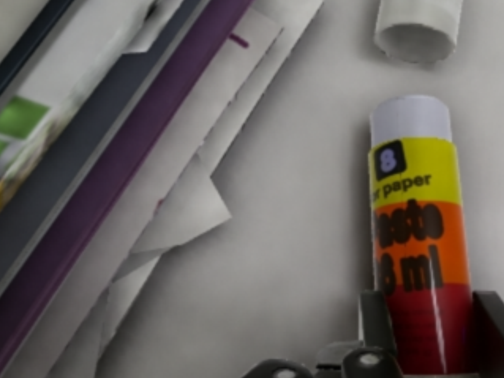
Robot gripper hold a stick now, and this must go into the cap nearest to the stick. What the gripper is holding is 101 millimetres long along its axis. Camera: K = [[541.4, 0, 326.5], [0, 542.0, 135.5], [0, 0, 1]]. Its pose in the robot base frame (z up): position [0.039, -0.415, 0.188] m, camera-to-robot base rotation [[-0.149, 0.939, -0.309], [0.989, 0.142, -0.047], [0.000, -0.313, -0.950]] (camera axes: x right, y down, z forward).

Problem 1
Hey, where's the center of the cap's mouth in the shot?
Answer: (414, 44)
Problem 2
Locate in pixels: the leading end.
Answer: (408, 108)
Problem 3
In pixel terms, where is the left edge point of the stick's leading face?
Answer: (373, 110)
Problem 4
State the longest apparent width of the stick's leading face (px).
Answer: 71 px
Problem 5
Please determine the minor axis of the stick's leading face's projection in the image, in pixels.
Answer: 28 px
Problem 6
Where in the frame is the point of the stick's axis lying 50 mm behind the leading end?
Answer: (419, 254)
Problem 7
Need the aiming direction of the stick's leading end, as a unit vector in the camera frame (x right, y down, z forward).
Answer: [-0.02, -0.93, 0.36]
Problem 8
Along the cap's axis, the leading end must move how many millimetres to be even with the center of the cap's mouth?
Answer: 23.6 mm
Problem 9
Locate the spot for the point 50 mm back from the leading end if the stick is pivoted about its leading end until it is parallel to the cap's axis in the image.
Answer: (385, 252)
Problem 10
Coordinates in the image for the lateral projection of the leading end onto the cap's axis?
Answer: (403, 105)
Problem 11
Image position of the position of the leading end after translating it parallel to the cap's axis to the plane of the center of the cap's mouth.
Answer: (418, 48)
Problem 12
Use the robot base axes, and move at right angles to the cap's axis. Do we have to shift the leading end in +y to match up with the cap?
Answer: No
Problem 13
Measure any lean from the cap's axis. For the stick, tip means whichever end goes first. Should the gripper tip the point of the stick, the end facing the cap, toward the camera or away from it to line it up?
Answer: Toward the camera
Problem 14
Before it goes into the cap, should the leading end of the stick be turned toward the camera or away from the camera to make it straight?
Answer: toward
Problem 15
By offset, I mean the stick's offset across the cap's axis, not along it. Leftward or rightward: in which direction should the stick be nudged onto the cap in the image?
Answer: Leftward
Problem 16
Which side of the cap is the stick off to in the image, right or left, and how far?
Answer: Right, 1.8 mm
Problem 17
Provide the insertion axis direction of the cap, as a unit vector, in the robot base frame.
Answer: [-1.00, 0.05, 0.00]
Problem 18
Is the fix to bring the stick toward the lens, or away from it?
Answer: Toward the lens, 2.4 mm.
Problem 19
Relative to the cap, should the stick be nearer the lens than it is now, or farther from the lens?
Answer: Nearer
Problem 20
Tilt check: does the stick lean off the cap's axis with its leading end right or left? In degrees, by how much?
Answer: Left, 12°
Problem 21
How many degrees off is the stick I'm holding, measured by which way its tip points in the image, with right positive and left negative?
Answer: -12°
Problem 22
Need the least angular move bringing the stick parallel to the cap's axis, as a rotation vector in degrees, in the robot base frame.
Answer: [0, 3, -12]
